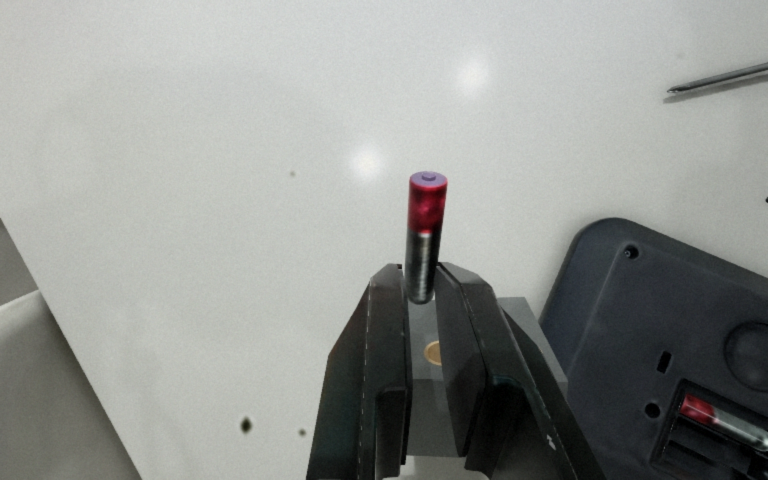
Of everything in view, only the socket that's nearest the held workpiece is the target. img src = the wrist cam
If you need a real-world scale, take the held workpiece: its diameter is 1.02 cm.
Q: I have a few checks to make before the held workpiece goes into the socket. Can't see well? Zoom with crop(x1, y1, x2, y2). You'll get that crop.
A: crop(310, 160, 530, 380)
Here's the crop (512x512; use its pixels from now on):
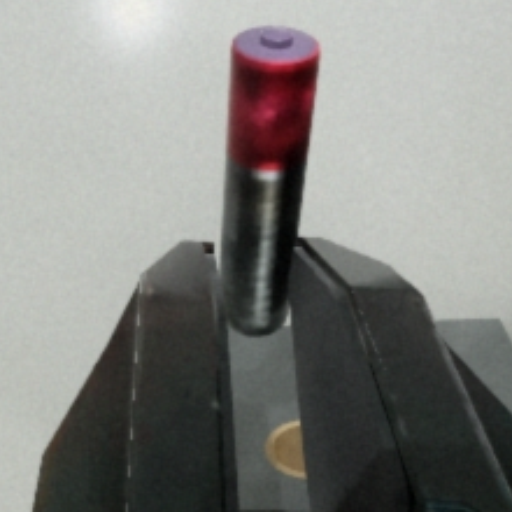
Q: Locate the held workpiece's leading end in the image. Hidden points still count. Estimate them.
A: [252, 314]
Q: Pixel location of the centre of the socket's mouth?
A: [309, 447]
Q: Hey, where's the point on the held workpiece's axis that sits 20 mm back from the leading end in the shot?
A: [261, 205]
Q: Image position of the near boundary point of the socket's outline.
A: [312, 472]
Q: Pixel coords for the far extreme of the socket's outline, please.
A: [306, 424]
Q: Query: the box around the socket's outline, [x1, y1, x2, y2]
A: [273, 424, 345, 472]
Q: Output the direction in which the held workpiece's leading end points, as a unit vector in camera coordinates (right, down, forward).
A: [0.00, 0.81, 0.58]
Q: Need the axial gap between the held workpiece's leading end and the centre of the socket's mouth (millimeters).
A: 25
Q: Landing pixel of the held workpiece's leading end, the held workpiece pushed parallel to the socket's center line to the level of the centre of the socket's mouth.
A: [265, 453]
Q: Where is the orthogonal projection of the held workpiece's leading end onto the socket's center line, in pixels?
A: [299, 307]
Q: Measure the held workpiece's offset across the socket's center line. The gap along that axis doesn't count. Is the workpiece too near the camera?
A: Yes
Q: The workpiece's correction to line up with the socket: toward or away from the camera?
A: Away
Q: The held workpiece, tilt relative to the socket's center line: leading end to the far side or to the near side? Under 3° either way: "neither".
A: far side
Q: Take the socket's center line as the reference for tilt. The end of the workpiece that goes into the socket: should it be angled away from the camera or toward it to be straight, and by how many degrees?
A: Toward the camera, 15°
